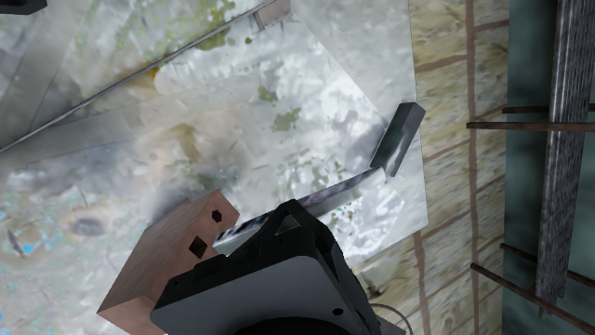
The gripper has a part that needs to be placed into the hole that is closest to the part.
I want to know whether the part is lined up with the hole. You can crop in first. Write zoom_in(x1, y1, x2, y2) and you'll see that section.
zoom_in(140, 190, 260, 310)
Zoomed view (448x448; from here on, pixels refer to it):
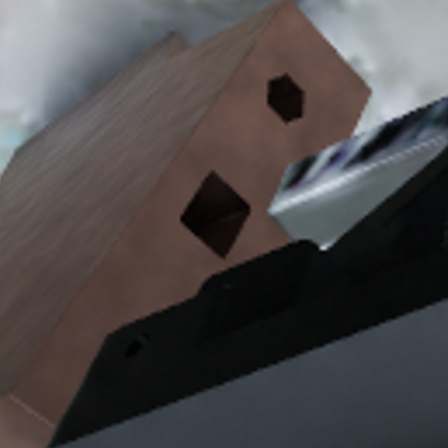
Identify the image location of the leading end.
[295, 209]
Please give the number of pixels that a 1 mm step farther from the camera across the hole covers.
3.3
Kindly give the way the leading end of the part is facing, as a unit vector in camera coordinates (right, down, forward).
[-0.89, 0.42, 0.19]
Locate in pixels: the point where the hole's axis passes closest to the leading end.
[312, 172]
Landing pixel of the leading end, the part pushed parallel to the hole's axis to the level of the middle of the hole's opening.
[196, 250]
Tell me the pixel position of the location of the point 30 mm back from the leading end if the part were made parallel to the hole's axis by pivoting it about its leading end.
[397, 165]
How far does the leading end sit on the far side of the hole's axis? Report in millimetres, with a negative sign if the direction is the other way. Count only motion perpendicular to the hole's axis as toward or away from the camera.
-9.2
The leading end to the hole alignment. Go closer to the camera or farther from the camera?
Farther
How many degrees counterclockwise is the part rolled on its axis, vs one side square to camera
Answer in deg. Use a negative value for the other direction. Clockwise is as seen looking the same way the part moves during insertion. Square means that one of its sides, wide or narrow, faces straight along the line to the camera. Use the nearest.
34
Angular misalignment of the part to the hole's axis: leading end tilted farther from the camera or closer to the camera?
Closer
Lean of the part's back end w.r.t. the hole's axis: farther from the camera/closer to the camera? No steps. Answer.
Farther
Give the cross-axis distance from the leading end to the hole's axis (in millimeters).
11.1 mm
